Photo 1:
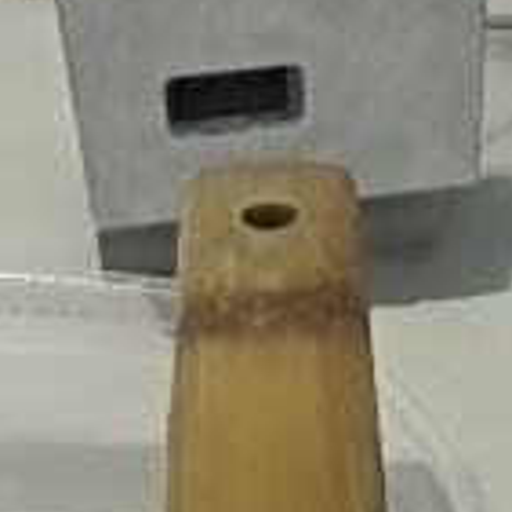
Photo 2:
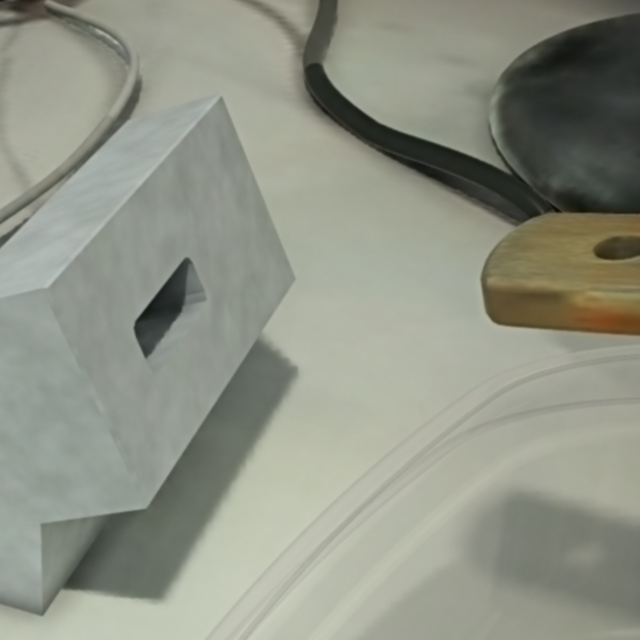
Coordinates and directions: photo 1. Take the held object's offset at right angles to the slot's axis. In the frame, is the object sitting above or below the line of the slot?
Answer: Below

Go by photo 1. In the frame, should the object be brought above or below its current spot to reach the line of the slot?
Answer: Above

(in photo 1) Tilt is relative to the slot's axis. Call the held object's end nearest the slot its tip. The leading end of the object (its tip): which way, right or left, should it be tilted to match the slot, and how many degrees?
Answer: Left, 9°

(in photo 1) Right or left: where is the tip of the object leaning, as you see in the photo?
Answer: right

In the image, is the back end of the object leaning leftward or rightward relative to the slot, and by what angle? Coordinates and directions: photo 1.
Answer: Leftward, 9°

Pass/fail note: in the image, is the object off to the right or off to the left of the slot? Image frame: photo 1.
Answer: Off to the left

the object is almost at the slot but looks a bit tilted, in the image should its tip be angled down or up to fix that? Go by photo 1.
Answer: its tip should be angled down.
